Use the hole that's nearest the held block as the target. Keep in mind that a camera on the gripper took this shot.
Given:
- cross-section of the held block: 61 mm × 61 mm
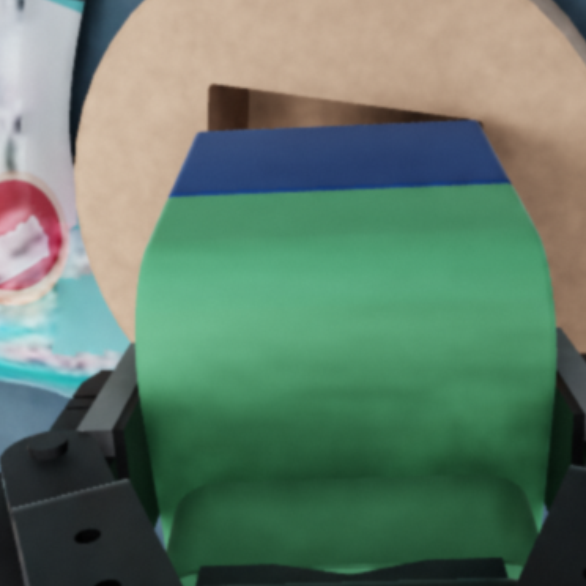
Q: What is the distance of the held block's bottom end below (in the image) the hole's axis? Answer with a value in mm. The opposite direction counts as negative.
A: 0.6
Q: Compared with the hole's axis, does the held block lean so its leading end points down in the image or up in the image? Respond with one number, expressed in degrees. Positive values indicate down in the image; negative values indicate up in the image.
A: -3
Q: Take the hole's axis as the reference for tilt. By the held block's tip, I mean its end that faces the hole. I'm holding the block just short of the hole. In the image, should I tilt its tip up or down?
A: Down
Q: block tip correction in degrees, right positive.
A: 15
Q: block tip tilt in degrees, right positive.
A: -15
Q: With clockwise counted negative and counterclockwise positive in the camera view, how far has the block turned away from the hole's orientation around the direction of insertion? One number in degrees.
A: +6°
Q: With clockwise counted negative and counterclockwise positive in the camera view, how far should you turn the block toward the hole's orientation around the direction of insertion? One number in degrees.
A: -6°
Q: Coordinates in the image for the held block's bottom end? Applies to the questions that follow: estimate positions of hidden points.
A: (341, 252)
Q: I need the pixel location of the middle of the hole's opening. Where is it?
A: (330, 233)
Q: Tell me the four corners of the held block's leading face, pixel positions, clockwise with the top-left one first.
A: (195, 130), (479, 118), (469, 359), (223, 368)
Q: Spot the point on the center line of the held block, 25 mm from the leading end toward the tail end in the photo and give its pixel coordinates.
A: (343, 304)
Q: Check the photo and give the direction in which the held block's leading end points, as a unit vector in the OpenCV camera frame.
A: [0.00, -0.46, 0.89]
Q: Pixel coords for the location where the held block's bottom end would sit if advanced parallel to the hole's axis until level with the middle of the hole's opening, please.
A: (351, 238)
